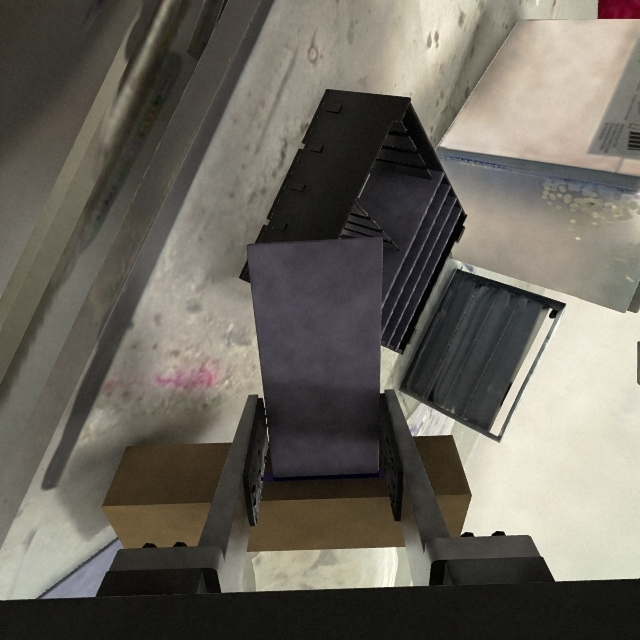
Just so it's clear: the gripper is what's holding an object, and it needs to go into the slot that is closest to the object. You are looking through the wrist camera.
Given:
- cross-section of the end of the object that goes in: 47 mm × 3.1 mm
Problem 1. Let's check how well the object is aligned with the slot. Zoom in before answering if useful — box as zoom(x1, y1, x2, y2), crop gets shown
zoom(140, 200, 460, 520)
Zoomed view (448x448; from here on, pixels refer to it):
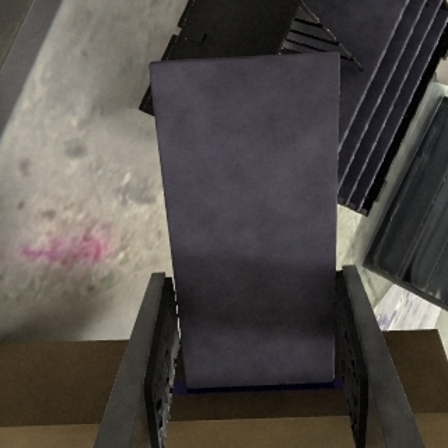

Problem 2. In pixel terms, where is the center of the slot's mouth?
(260, 385)

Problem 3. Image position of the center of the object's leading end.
(260, 383)

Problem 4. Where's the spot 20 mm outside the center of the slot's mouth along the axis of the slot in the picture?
(258, 345)

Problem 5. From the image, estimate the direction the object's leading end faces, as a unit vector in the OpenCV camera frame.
[0.04, 0.90, 0.43]

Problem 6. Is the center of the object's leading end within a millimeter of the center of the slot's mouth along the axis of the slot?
yes

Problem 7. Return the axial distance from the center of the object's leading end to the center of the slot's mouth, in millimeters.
0.8

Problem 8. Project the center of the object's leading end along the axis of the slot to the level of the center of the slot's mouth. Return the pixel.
(260, 385)

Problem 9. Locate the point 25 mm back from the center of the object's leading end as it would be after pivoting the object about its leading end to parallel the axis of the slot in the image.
(258, 332)

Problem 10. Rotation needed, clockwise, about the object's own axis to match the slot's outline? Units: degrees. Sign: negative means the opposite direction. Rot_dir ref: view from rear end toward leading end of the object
+1

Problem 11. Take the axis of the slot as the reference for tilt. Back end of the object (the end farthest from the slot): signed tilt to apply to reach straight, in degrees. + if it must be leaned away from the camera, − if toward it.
-10°

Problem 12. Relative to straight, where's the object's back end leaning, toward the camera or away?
It's leaning away from the camera.

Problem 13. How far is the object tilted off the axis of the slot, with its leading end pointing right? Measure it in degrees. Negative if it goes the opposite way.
0

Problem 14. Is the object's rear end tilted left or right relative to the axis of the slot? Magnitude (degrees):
0°
